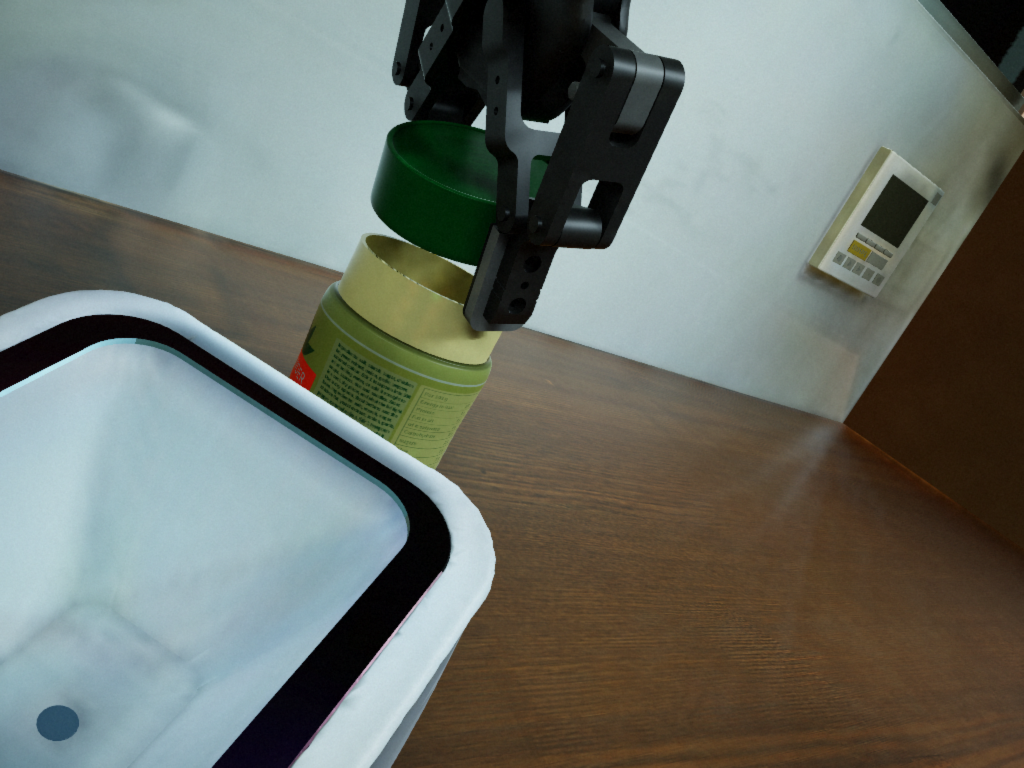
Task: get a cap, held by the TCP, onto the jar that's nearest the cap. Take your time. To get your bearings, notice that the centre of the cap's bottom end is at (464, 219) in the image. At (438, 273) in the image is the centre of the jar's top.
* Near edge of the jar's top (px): (429, 290)
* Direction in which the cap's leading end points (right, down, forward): [-0.29, 0.79, 0.54]
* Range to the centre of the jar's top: 33.3 cm
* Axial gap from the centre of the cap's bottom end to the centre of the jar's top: 22.1 mm
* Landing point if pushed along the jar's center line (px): (437, 273)
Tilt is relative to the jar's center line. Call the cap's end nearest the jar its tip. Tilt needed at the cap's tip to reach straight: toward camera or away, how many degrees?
Toward, 16°
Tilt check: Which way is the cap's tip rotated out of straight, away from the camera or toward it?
The tip is rotated 16° away from the camera.
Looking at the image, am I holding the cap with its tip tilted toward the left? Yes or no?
No
